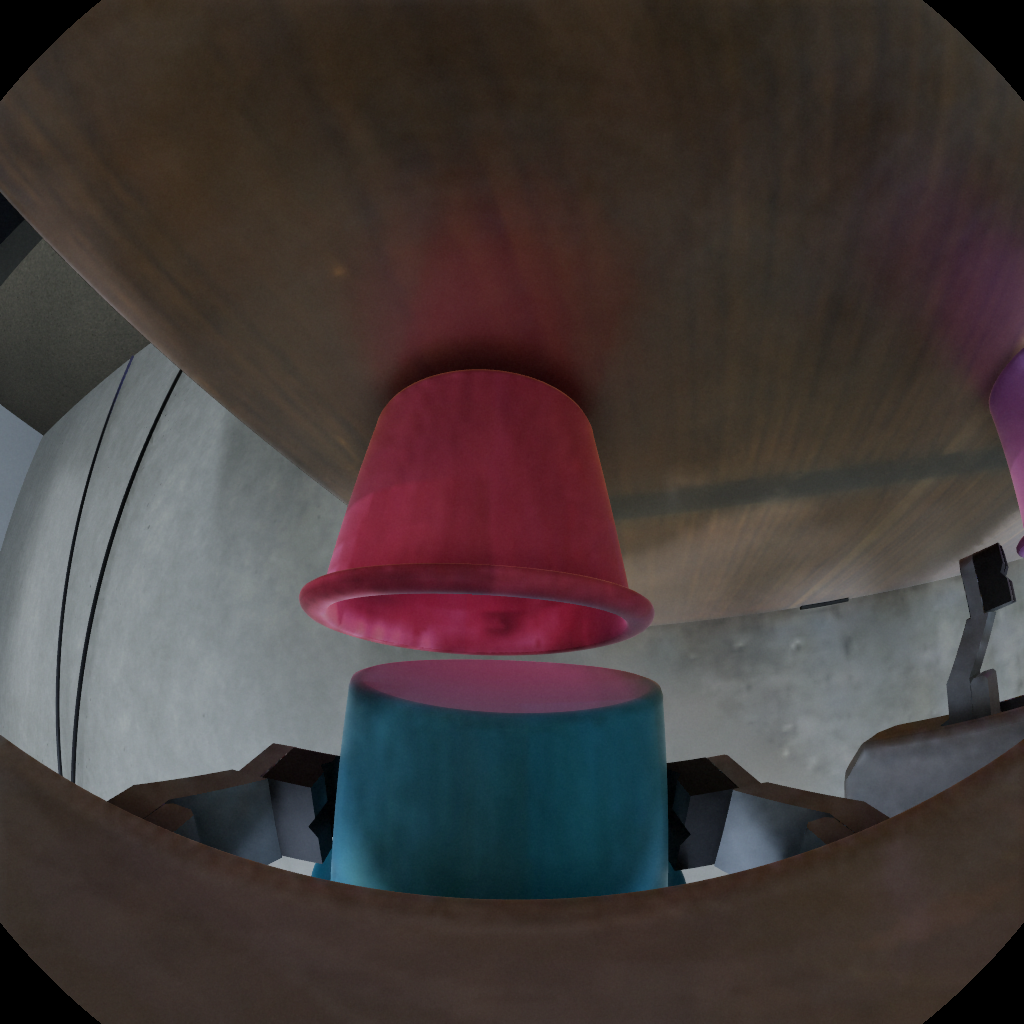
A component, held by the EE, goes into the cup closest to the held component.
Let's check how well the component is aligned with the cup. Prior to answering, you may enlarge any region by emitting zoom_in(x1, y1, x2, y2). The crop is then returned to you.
zoom_in(190, 404, 810, 1024)
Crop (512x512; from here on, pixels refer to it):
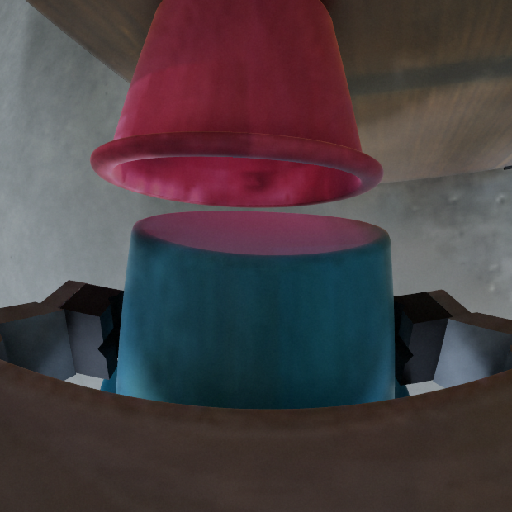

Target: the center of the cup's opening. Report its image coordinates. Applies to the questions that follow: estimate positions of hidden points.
(235, 189)

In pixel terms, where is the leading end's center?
(261, 226)

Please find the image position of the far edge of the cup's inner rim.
(238, 206)

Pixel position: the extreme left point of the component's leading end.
(137, 218)

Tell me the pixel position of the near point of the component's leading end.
(267, 258)

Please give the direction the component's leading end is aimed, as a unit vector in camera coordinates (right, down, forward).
[0.03, -0.98, 0.20]

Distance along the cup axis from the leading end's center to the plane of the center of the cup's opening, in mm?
9.4 mm

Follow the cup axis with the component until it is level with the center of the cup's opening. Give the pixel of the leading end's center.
(261, 185)

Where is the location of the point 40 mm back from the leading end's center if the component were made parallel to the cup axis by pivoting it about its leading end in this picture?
(258, 396)

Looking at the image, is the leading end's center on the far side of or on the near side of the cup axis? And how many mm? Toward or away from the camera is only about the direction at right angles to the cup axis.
Near side, 6.2 mm

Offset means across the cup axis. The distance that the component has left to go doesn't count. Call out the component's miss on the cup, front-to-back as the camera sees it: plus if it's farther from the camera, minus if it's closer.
-6.2 mm

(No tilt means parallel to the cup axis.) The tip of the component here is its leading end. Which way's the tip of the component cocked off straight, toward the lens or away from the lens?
Toward

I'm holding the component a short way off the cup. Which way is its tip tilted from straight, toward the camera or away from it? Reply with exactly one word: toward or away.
toward

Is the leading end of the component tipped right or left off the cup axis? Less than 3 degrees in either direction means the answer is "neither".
neither
